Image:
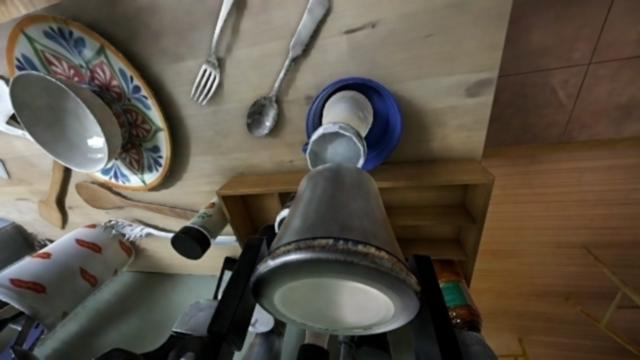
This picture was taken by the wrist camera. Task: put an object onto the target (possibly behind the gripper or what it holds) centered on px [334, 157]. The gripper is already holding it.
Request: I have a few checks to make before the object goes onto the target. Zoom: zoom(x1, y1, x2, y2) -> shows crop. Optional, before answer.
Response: zoom(240, 90, 500, 350)
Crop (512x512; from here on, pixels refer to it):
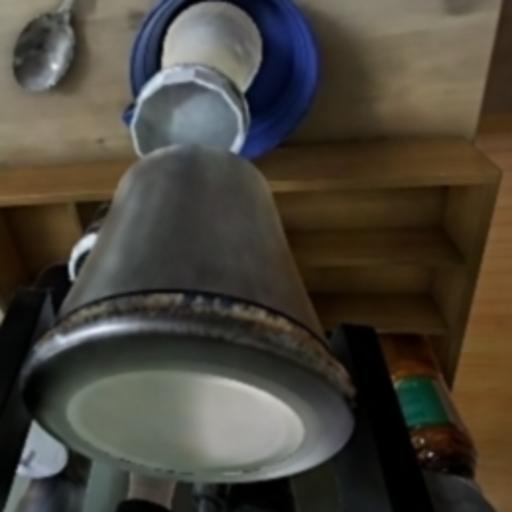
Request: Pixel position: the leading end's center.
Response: (192, 208)
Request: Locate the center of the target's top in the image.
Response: (186, 133)
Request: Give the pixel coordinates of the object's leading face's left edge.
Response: (116, 194)
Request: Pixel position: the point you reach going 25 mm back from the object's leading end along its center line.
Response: (189, 272)
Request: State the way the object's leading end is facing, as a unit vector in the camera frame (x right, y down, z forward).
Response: [0.10, -0.61, 0.79]
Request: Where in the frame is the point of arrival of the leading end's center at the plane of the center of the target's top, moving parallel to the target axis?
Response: (203, 153)
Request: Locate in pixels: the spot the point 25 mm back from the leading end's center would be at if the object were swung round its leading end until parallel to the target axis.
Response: (182, 260)
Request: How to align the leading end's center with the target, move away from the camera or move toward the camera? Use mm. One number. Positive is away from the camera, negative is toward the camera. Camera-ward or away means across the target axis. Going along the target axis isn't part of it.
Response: -6.3
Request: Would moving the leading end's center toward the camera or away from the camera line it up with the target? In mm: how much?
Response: Toward, 6.3 mm
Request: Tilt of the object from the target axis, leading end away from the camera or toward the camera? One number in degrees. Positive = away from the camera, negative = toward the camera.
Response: -8
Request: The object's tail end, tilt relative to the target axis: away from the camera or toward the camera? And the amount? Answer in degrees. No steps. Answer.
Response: Away, 8 degrees
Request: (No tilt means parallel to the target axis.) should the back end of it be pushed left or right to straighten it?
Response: left
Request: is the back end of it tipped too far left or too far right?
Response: right
